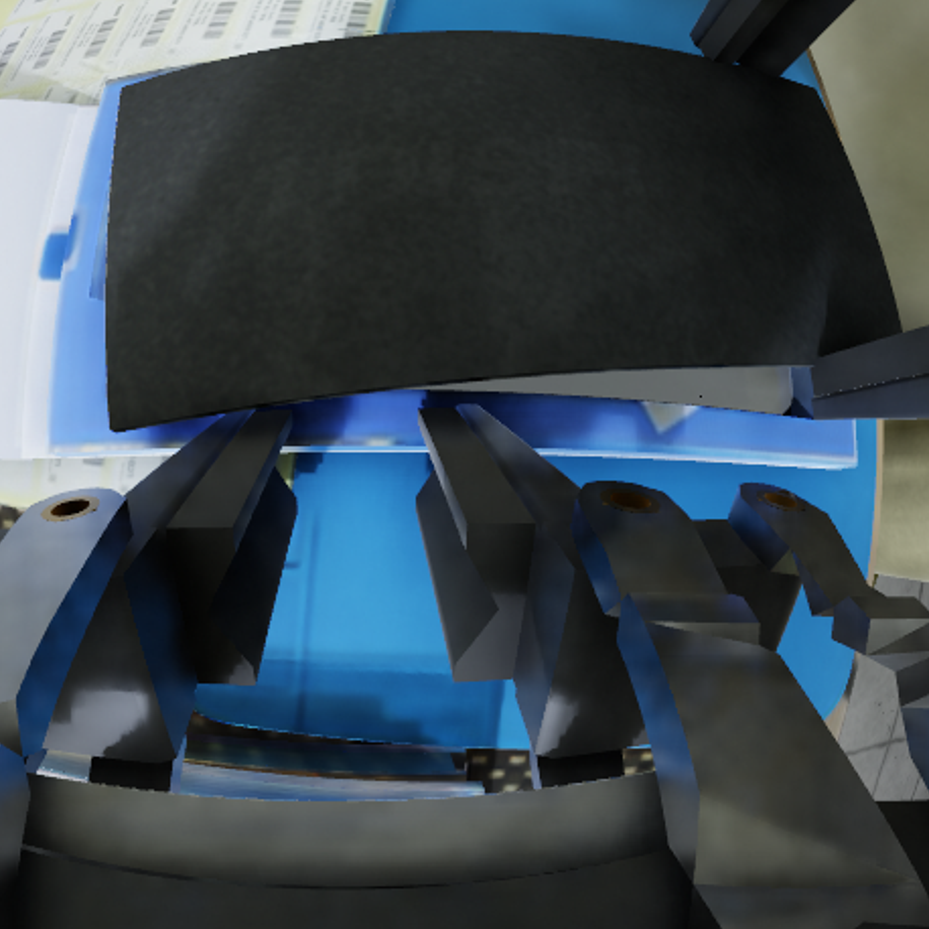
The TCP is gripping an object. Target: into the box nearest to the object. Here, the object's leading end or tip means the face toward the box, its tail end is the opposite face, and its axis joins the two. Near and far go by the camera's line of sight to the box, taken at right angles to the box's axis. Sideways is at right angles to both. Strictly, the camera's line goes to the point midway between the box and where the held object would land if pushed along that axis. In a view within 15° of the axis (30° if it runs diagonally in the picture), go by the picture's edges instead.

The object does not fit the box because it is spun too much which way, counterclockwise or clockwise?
counterclockwise

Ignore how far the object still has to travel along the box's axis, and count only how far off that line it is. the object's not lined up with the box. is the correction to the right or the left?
to the left

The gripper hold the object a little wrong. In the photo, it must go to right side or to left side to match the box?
Left side

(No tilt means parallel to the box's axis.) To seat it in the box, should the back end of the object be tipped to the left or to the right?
right

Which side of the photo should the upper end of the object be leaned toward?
The right.

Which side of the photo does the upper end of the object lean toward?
The left.

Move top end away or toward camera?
away

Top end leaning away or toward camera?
toward
